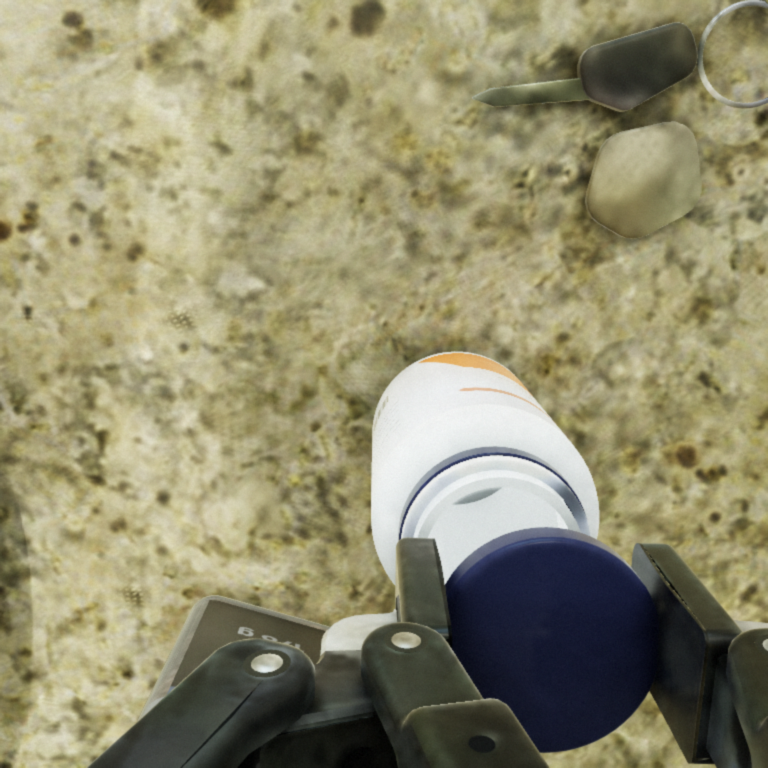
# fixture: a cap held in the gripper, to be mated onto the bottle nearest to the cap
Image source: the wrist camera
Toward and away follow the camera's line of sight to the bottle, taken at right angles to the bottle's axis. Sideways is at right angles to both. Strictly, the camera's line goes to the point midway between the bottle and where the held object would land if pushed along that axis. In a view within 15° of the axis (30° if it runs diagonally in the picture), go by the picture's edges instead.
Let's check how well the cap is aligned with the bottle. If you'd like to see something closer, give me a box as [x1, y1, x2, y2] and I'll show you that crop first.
[360, 408, 720, 768]
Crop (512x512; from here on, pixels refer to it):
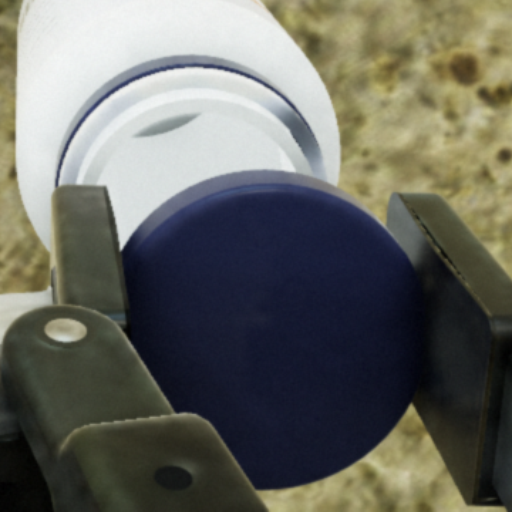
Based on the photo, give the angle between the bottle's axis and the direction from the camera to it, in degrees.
24°
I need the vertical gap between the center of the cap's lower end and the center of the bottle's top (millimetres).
18.1 mm
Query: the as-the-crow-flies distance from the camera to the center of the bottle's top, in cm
17.7 cm
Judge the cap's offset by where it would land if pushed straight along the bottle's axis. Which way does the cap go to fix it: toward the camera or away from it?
Toward the camera, 7.7 mm.
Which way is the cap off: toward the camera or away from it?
Away from the camera, 7.7 mm.
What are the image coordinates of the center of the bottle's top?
(197, 215)
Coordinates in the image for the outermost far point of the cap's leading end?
(308, 455)
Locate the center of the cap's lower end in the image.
(258, 319)
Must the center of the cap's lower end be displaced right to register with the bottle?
No
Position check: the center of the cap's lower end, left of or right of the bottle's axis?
Right
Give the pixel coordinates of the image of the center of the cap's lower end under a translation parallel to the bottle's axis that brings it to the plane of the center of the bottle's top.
(234, 257)
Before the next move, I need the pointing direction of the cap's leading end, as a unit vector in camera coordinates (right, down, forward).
[-0.01, -0.15, 0.99]
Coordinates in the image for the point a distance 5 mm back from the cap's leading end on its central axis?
(266, 337)
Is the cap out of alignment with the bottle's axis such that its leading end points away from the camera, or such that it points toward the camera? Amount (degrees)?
Away, 2°
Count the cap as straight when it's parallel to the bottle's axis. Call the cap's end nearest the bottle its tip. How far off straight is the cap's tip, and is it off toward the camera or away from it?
2°, away from the camera
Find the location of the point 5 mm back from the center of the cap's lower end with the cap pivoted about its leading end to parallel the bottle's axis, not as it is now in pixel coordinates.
(265, 339)
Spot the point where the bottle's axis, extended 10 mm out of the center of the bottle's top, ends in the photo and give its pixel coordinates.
(208, 245)
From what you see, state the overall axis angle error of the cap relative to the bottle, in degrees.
2°
